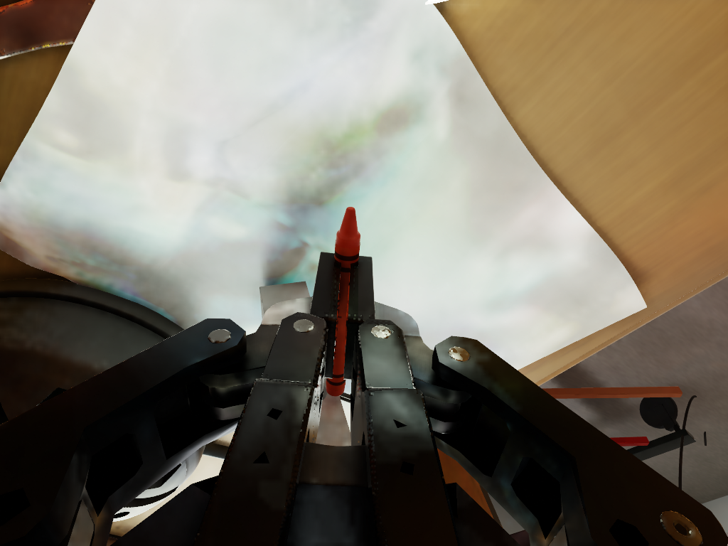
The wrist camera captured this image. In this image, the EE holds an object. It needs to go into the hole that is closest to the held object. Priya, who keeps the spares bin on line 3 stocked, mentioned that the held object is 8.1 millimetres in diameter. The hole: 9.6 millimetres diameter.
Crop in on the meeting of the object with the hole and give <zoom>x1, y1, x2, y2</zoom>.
<zoom>280, 330, 390, 440</zoom>
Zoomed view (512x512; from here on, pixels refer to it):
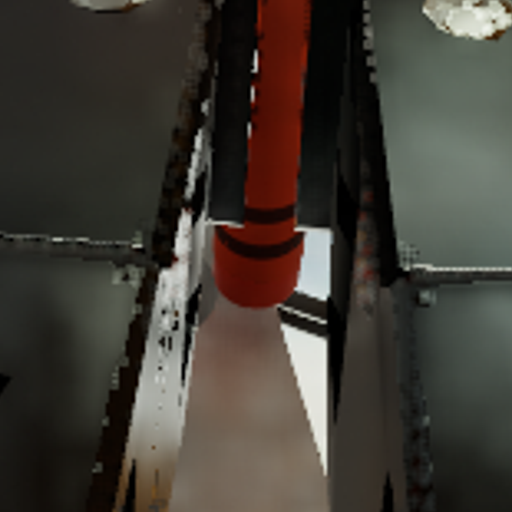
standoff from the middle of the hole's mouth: 2.9 mm
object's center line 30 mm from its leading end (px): (277, 26)
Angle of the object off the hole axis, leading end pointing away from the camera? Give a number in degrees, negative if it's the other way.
-6
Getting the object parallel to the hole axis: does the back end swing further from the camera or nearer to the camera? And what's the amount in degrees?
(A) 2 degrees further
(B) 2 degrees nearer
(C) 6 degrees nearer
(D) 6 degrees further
C
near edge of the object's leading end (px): (254, 312)
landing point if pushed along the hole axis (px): (254, 296)
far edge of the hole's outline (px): (168, 245)
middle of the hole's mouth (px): (164, 290)
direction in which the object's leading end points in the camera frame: [-0.10, 0.83, 0.55]
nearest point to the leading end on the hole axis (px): (165, 271)
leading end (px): (255, 277)
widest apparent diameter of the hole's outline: 108 px
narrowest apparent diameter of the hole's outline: 91 px
